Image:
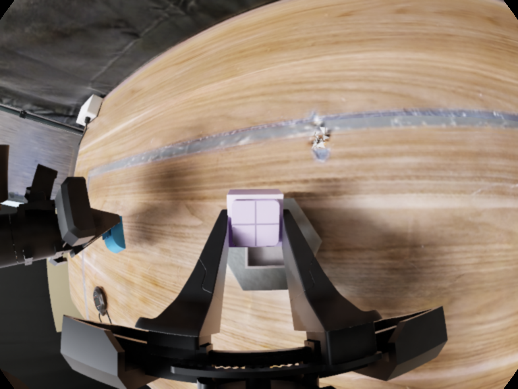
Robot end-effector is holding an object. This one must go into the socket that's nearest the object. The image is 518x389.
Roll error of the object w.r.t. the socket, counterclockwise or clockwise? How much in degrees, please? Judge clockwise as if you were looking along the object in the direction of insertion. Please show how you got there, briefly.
Across its leading end, its midline runs from (230, 213) to (278, 212)
Matched to the socket, that would run from (230, 213) to (278, 212)
So it's rolled about 0°
Answer: 0°

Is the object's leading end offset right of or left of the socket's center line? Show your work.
Leading end at (254, 213), socket at (269, 243)
Gap along the axis ≈ 28.0 mm
Pushed straight in, it lands at (255, 221)
Its miss has a component of 14.0 px left
Scale that way ≈ 1.3 px/mm
Offset = 14.0 / 1.3 = 10.8 mm
Answer: Left

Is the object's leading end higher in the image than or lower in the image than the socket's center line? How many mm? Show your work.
Leading end at (254, 213), socket at (269, 243)
Gap along the axis ≈ 28.0 mm
Pushed straight in, it lands at (255, 221)
Its miss has a component of 22.4 px up in the image
Scale that way ≈ 1.28 px/mm
Offset = 22.4 / 1.28 = 17.5 mm
Answer: Higher, 17.5 mm

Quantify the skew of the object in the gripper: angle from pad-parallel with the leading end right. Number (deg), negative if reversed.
0

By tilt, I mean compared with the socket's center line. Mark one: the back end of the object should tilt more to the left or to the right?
left

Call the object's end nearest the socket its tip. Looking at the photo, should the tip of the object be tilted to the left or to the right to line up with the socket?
To the right.

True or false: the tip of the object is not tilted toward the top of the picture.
False

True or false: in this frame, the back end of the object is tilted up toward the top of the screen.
False
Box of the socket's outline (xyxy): [247, 221, 292, 266]
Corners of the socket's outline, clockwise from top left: (247, 222), (290, 221), (292, 264), (247, 266)
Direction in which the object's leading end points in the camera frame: [-0.05, -0.18, 0.98]
